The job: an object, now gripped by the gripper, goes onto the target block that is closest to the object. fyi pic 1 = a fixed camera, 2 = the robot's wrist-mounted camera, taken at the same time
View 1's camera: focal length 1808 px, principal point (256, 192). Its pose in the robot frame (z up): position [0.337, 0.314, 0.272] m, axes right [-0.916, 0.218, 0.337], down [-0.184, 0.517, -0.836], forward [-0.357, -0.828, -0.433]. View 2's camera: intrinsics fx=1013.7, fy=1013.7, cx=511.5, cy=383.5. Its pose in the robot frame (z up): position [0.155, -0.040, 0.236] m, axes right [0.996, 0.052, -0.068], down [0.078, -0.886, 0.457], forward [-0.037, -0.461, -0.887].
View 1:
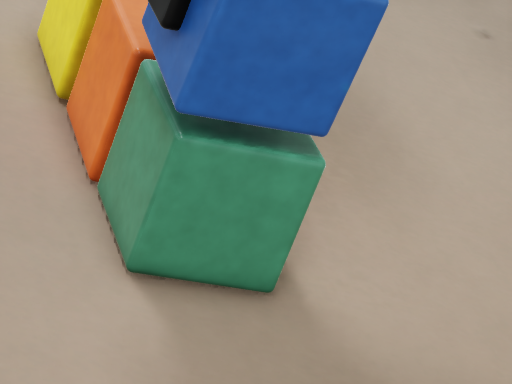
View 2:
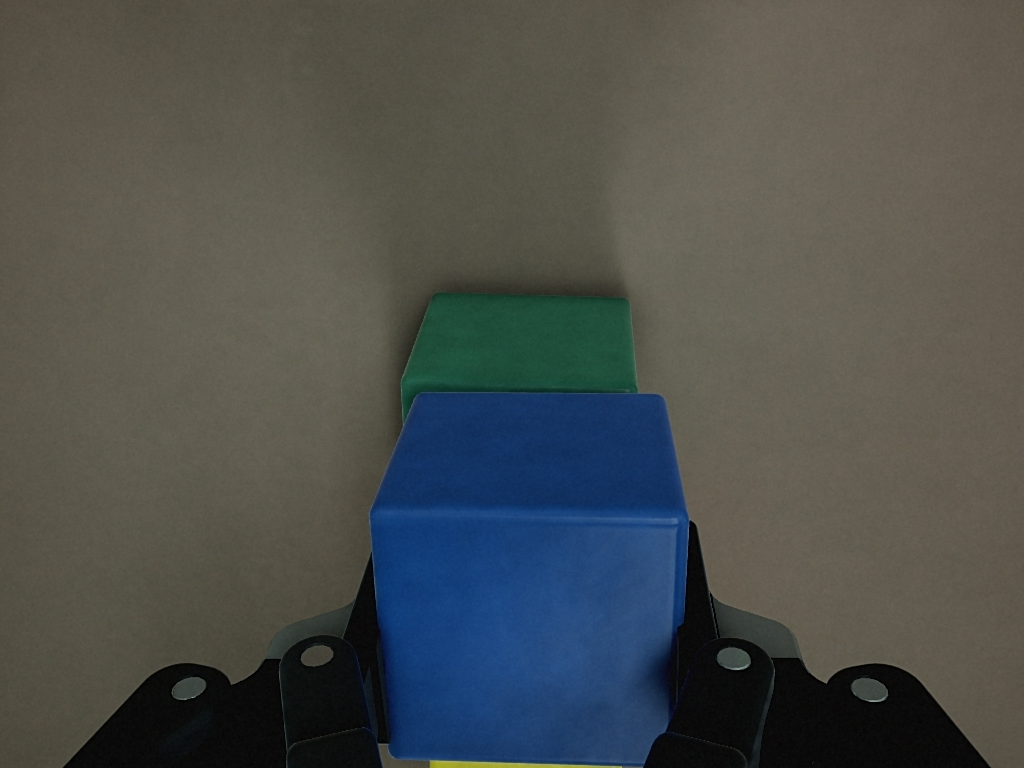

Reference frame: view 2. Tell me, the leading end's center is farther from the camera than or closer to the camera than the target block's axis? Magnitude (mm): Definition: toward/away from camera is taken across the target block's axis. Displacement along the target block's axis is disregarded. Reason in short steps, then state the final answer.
View 2: leading end at (540, 500), target block at (517, 484)
View 1: leading end at (231, 80), target block at (234, 108)
Let g be the gap along the axis, d the offset away from view 2's camera, and s the offset to the right in view 2
s ≈ 5.1 mm
In view 2 it looks 2.8 mm out along the axis: 0.55 g + 0.84 d - 0.02 s = 2.8
In view 1 it looks 7.4 mm out along the axis: 0.92 g + 0.37 d - 0.14 s = 7.4
Solving: g = 10.1 mm, d = -3.1 mm
Answer: 3.1 mm closer

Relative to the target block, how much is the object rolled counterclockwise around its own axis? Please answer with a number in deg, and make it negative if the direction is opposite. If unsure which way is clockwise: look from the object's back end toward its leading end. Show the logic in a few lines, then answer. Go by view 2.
Across its leading end, its midline runs from (421, 499) to (660, 502)
Matched to the target block, that would run from (421, 496) to (660, 505)
So it's rolled about 1° counterclockwise
Answer: 1

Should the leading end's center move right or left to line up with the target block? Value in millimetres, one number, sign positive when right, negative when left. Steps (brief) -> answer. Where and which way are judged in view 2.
Leading end at (540, 500), target block at (517, 484)
Gap along the axis ≈ 10.2 mm
Pushed straight on, it lands at (542, 474)
Its miss has a component of 23.8 px right
Scale that way ≈ 4.61 px/mm
Offset = 23.8 / 4.61 = 5.2 mm
Answer: -5.2

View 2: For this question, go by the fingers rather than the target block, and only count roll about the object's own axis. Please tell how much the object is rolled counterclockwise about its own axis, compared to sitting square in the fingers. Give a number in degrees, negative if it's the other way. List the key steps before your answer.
Across its leading end, its midline runs from (421, 499) to (660, 502)
Square in the fingers, that would run from (421, 501) to (660, 499)
So it's rolled about 1° clockwise
Answer: -1

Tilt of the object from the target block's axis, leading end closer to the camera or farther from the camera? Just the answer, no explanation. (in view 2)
Farther

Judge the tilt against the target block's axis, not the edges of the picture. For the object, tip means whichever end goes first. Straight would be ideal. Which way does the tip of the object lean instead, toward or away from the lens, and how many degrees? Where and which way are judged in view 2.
Away from the lens, 5°
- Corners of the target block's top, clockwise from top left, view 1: (142, 55), (283, 84), (329, 162), (178, 134)
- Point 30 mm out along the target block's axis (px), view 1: (267, 22)
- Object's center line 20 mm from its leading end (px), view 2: (536, 551)
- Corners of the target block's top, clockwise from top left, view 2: (398, 379), (638, 387), (625, 580), (409, 571)
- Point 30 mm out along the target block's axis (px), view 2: (507, 569)
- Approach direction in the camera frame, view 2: [0.07, -0.46, 0.89]
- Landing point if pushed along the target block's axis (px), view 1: (220, 109)

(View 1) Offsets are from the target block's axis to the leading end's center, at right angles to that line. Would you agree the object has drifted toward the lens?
Yes

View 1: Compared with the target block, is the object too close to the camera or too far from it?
Too close

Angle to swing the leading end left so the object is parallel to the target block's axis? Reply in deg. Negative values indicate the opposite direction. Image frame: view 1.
-2

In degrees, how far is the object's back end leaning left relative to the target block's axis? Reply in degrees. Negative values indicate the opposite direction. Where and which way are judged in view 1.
-2
